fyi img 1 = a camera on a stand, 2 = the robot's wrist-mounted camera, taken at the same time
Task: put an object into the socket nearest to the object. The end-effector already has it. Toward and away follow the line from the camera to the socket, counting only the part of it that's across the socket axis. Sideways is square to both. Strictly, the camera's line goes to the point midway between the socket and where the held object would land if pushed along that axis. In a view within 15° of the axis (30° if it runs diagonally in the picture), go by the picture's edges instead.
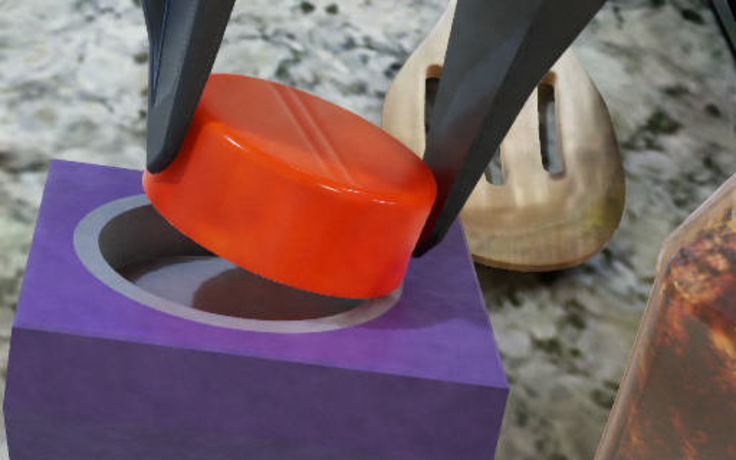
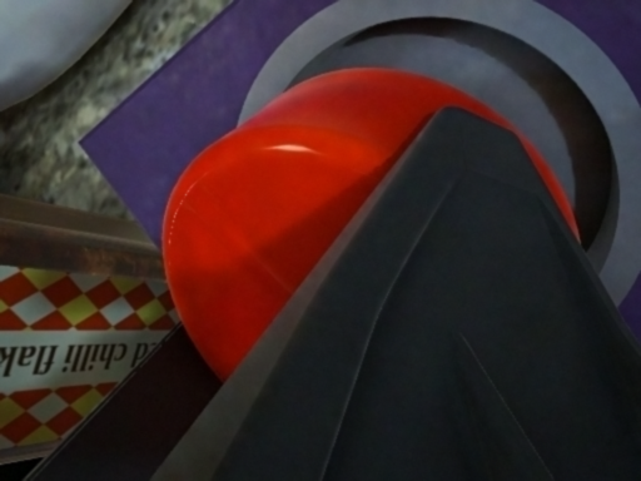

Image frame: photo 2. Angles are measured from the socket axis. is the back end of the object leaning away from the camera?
yes
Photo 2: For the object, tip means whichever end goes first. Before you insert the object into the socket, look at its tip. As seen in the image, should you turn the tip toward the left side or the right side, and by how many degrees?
The left side, 5 degrees
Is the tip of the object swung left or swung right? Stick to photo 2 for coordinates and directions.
It's swung right.
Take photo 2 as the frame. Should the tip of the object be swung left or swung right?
It should be swung left.
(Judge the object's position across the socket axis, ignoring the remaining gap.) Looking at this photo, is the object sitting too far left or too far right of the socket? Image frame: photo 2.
It's sitting too far left.
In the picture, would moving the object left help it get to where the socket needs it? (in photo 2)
No
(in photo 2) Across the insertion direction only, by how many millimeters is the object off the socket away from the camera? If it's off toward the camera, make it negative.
+6 mm
